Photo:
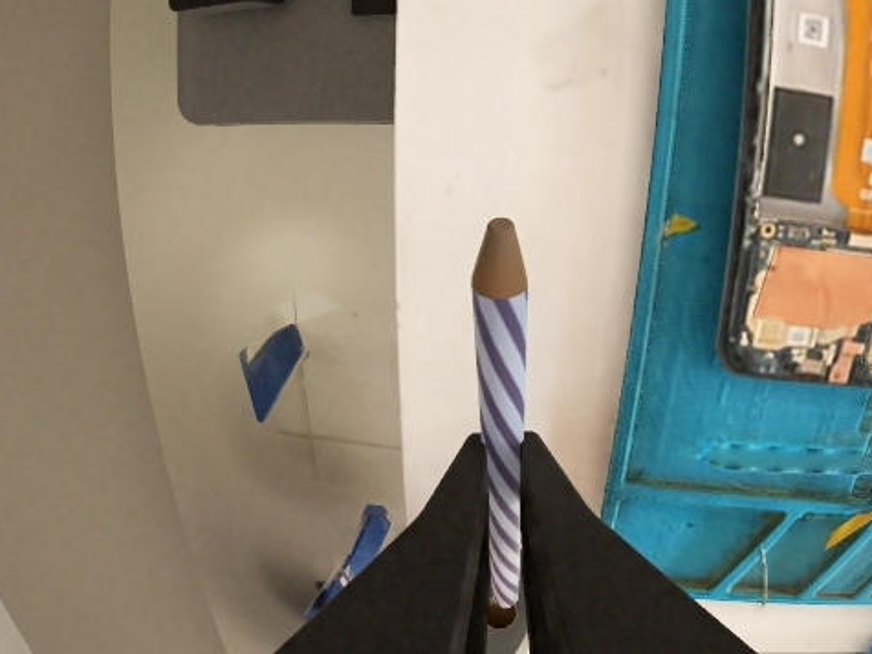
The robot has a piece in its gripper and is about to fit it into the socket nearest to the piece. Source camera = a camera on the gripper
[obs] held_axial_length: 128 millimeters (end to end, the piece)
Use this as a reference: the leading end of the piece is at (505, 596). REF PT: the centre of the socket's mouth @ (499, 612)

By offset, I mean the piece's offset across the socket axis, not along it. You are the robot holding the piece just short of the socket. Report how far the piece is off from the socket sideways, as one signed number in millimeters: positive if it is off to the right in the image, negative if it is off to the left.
+1.6 mm

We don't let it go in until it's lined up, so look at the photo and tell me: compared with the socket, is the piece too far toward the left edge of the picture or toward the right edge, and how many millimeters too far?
Toward the right edge, 1.6 mm

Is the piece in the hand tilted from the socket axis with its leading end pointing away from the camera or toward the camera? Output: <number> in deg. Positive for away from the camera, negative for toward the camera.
-1

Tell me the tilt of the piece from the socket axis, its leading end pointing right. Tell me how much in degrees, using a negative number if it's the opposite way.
1

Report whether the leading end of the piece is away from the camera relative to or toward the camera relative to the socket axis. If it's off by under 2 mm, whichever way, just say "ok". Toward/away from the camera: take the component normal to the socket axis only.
Away

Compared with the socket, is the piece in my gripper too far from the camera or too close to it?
It's too far from the camera.
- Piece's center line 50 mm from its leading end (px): (504, 520)
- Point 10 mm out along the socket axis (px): (499, 602)
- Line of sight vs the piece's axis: 19 degrees
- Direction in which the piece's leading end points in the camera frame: [0.01, 0.64, 0.77]
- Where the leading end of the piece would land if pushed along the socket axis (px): (505, 600)
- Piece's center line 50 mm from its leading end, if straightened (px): (508, 525)
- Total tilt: 2 degrees
